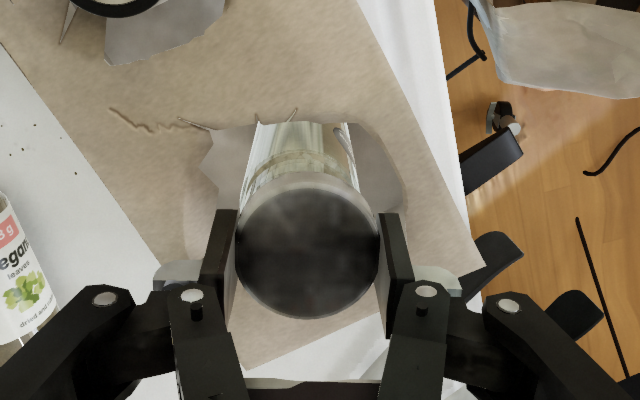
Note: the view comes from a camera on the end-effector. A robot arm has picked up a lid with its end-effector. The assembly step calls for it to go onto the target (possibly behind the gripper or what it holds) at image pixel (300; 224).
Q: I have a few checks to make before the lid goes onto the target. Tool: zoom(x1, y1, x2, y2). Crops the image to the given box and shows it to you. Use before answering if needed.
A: zoom(210, 130, 420, 340)
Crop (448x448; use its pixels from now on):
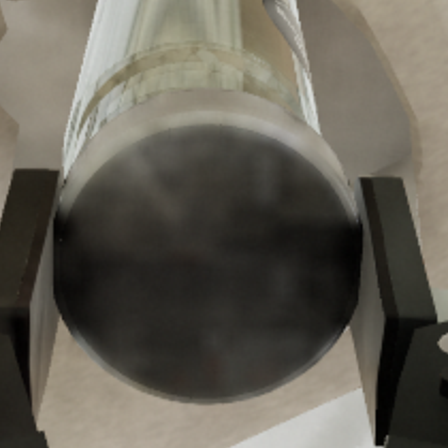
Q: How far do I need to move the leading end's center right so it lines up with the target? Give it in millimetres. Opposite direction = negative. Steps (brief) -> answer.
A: Leading end at (206,232), target at (192,202)
Gap along the axis ≈ 10.2 mm
Pushed straight on, it lands at (206,200)
Its miss has a component of 14.1 px right
Scale that way ≈ 6.42 px/mm
Offset = 14.1 / 6.42 = 2.2 mm
Final answer: -2.2
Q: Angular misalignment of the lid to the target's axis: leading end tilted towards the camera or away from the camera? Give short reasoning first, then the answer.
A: If it were straight, the lid would be seen about 29° from end-on
It's seen about 22° from end-on
Its tail end leans 29 - 22 = 7° towards the camera, so its leading end points away from the camera
Final answer: away
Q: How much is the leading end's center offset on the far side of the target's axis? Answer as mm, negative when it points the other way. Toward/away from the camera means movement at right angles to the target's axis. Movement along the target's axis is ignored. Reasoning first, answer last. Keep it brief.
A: Leading end at (206,232), target at (192,202)
Gap along the axis ≈ 10.2 mm
Pushed straight on, it lands at (206,200)
Its miss has a component of 2.4 px towards the camera
Scale that way ≈ 5.68 px/mm
Offset = 2.4 / 5.68 = 0.4 mm
Final answer: -0.4
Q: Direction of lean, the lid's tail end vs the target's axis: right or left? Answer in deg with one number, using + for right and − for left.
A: 1
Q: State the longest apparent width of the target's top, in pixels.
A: 249 px
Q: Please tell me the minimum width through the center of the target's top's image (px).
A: 219 px
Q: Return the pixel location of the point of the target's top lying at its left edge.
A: (67,200)
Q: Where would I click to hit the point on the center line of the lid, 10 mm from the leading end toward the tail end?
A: (207,258)
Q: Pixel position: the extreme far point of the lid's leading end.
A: (204,367)
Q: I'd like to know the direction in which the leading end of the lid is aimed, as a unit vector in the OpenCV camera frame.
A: [-0.03, -0.31, 0.95]
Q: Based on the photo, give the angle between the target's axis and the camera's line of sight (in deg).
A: 28°
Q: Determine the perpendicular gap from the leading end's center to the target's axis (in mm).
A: 2.2 mm
